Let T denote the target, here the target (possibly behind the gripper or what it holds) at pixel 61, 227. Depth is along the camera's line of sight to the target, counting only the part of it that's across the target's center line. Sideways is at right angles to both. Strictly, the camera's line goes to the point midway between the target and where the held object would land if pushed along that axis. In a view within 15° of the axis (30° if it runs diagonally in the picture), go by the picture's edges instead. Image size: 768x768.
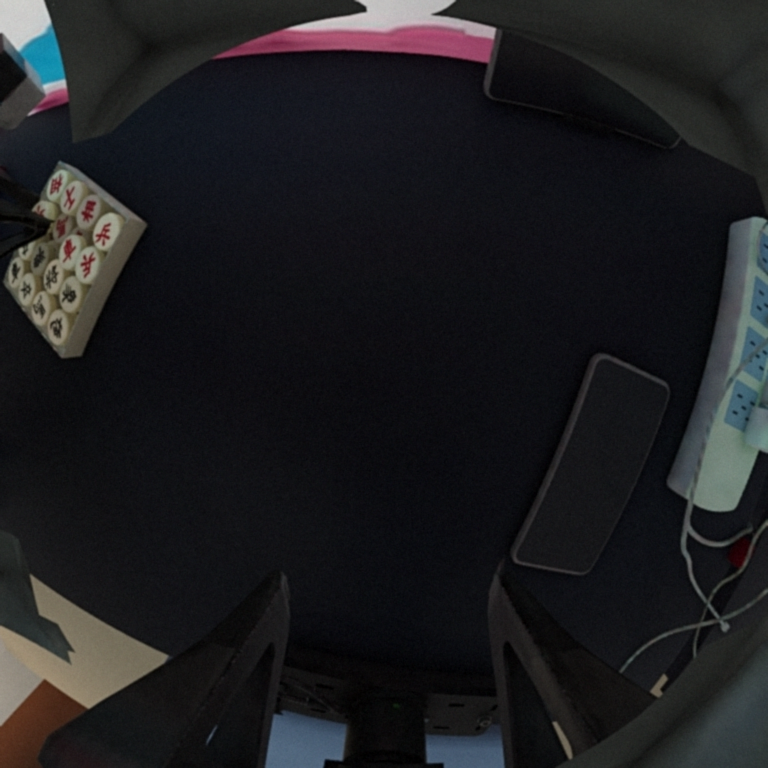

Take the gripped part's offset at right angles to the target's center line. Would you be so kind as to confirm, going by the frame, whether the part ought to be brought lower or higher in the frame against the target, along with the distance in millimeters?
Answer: Lower, 2.3 mm
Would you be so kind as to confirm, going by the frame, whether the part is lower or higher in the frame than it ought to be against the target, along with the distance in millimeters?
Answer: Higher, 2.3 mm
